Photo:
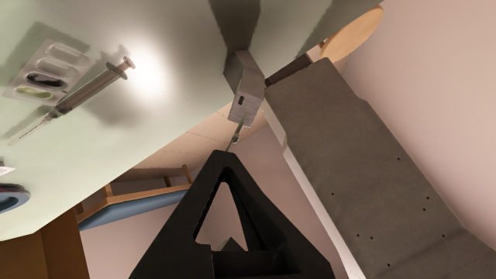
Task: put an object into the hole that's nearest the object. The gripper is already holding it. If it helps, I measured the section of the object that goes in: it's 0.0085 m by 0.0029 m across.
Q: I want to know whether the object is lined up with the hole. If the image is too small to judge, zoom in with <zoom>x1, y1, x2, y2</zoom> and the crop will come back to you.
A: <zoom>200, 70, 300, 170</zoom>
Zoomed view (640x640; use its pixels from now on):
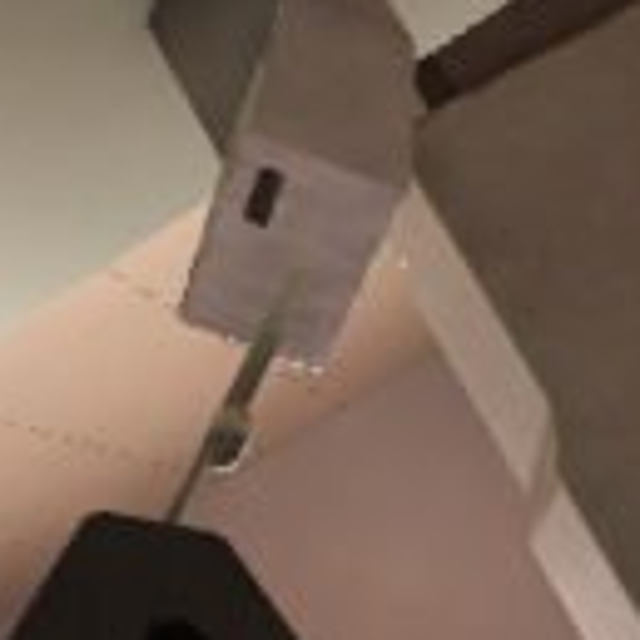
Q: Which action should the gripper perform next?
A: Tilt the object's rear end 8.7 deg to the right and 3.3 deg further from the camera, pivoting on its leading end. Move the object 7 mm to the left and 2 mm nearer to the camera. Then guide it straight in.
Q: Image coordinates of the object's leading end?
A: x=300, y=274
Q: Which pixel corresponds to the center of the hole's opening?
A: x=263, y=197
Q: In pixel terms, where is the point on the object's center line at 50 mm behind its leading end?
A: x=197, y=483
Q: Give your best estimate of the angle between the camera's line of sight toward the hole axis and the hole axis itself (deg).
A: 29.4 deg
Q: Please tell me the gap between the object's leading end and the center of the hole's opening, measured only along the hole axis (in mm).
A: 16 mm
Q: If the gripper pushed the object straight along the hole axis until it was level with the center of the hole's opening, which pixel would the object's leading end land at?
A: x=310, y=217
